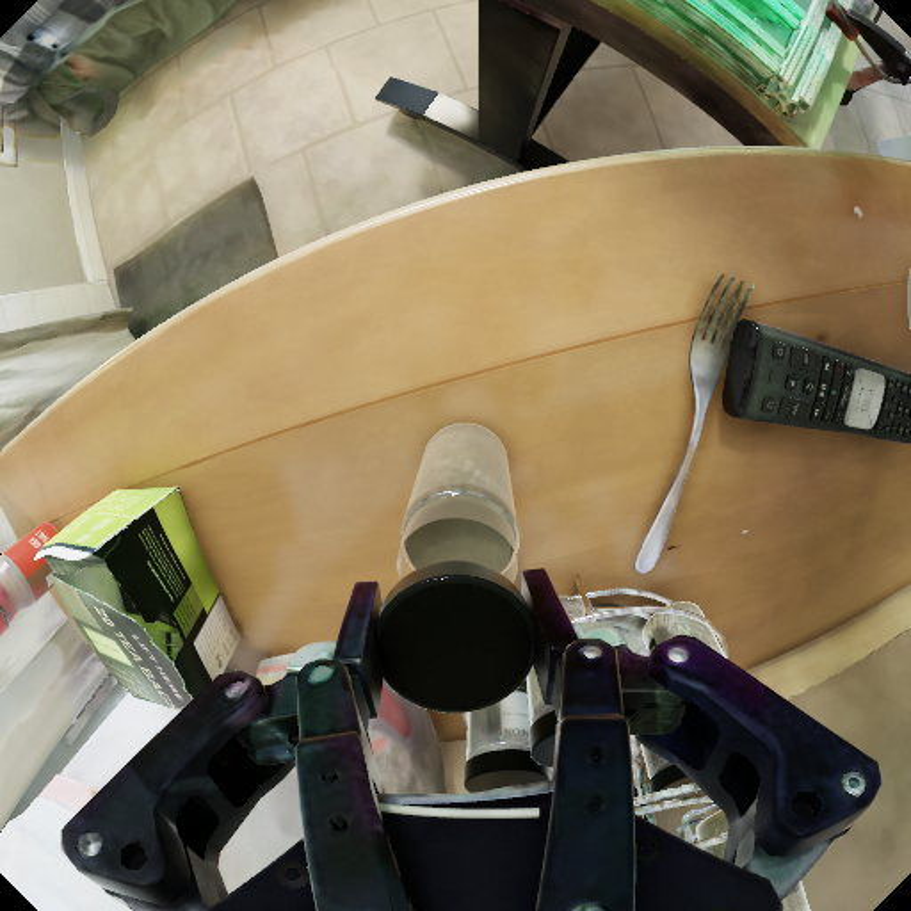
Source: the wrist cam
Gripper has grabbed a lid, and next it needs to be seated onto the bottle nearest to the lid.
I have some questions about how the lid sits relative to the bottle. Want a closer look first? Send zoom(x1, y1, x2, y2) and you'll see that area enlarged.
zoom(320, 470, 590, 740)
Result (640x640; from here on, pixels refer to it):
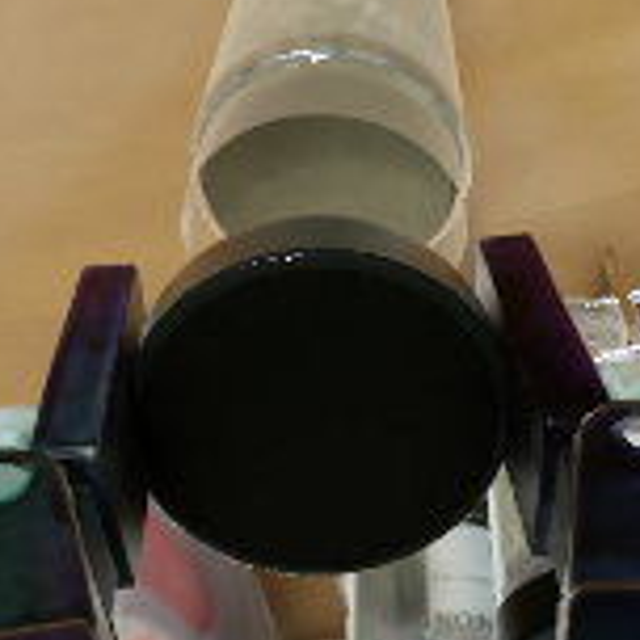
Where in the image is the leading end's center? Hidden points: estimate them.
[317, 381]
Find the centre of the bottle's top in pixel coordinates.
[327, 186]
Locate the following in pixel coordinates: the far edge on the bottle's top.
[320, 281]
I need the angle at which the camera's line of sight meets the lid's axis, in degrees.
28
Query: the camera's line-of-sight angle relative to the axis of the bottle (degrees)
35
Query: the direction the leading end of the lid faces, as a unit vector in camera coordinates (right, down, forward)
[-0.02, -0.08, 1.00]
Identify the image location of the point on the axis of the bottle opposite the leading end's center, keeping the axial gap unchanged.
[314, 344]
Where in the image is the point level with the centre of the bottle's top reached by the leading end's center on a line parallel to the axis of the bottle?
[329, 222]
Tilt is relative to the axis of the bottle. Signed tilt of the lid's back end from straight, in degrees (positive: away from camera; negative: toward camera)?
-18°
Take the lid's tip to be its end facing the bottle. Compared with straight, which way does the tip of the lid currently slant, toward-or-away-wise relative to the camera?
Away from the camera
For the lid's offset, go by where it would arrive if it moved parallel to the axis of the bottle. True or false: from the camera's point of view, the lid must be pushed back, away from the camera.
False
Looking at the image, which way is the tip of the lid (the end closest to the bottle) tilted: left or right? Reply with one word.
left
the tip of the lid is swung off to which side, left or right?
left
